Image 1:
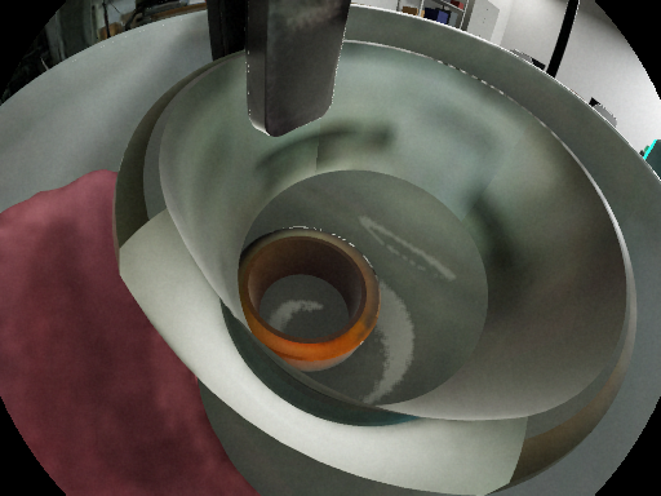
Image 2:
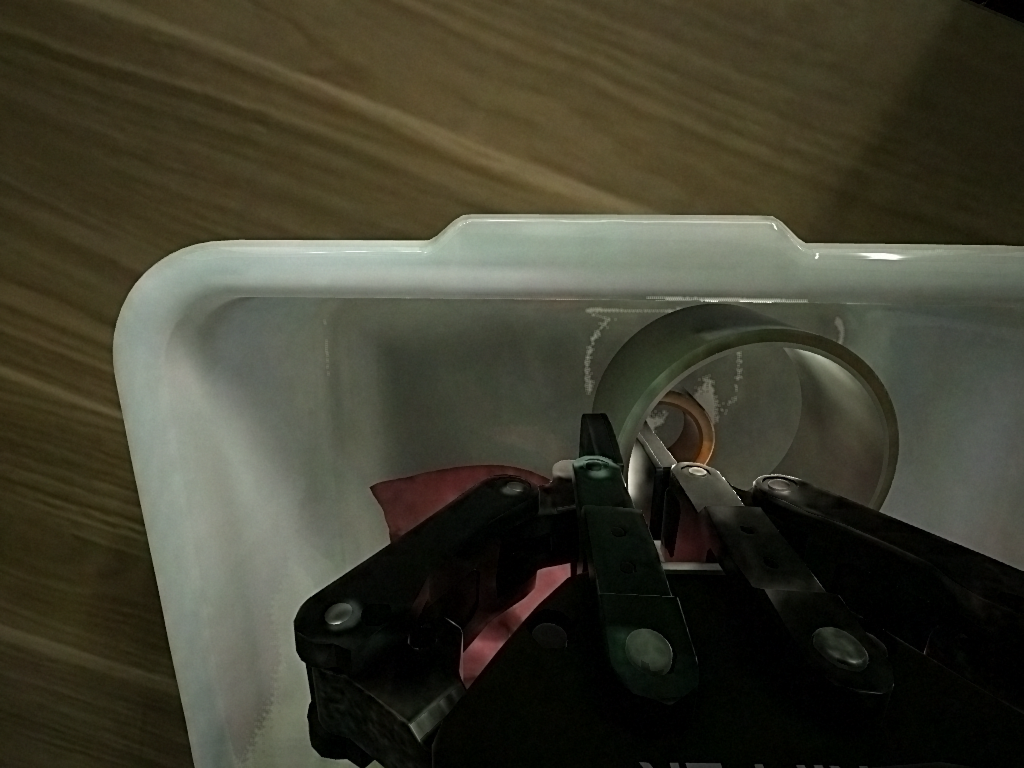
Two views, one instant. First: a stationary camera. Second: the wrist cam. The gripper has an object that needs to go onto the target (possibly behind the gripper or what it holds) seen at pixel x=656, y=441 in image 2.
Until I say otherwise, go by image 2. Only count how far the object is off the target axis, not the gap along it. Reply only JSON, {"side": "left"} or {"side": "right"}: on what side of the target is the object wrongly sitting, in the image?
{"side": "right"}

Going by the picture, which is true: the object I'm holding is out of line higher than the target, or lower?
higher

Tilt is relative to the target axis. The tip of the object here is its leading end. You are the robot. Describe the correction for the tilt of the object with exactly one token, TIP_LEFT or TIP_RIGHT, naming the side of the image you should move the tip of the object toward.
TIP_RIGHT

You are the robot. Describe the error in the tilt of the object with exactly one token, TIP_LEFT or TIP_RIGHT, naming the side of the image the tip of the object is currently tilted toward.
TIP_LEFT

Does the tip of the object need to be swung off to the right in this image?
Yes.

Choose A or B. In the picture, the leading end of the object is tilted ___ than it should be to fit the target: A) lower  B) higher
B

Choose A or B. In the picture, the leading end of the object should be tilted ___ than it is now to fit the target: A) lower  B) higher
A
